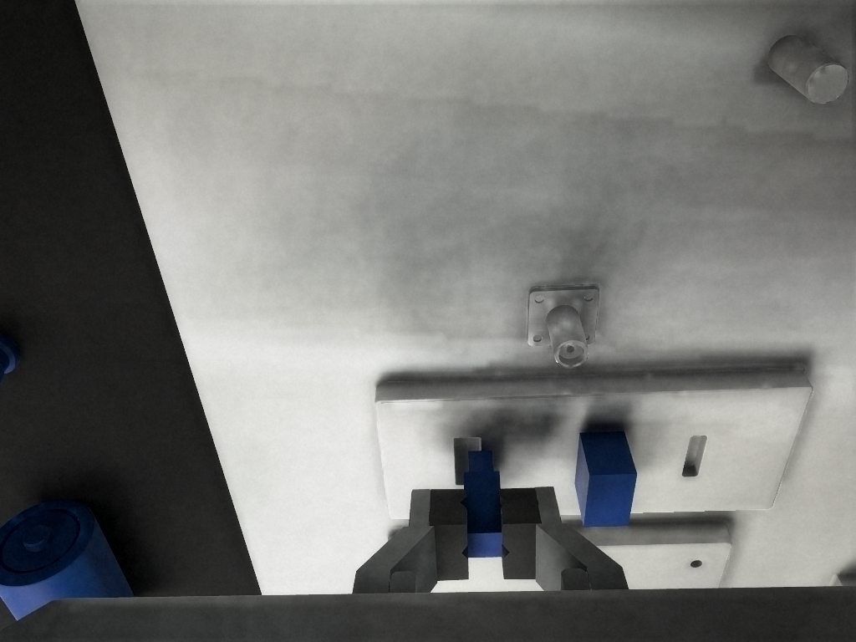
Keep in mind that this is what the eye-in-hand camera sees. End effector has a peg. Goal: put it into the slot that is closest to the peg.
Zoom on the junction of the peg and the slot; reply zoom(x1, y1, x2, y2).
zoom(390, 400, 590, 600)
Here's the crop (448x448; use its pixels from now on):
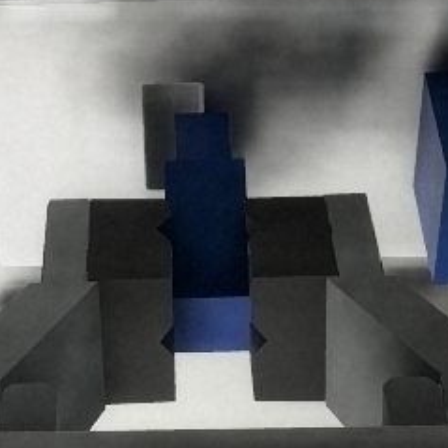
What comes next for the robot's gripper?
Shift the peg 3.6 mm left and 3.7 mm closer to the camera. Then slide it straight in.
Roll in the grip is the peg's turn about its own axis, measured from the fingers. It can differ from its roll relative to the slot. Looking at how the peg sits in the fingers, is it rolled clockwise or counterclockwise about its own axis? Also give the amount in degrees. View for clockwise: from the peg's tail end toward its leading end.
counterclockwise, 1 deg
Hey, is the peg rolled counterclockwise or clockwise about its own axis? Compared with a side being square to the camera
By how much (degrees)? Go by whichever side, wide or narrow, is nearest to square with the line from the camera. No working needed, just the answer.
0 deg
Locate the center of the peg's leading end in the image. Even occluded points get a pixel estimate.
[203, 164]
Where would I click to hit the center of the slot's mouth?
[173, 138]
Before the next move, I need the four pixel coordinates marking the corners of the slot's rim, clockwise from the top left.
[141, 84], [202, 82], [204, 188], [146, 190]
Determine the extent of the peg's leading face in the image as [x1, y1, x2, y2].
[174, 111, 231, 214]
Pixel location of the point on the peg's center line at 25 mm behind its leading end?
[211, 324]
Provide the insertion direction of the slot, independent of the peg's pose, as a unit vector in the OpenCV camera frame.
[0.01, -0.59, 0.81]
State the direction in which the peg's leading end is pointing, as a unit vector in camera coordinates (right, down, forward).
[0.02, -0.56, 0.82]
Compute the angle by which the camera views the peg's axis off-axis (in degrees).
46 deg
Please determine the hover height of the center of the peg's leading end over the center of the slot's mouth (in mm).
1.3 mm
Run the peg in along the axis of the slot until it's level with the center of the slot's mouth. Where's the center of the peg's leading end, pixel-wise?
[203, 156]
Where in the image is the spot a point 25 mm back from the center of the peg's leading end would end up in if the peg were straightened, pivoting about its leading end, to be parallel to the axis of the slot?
[215, 327]
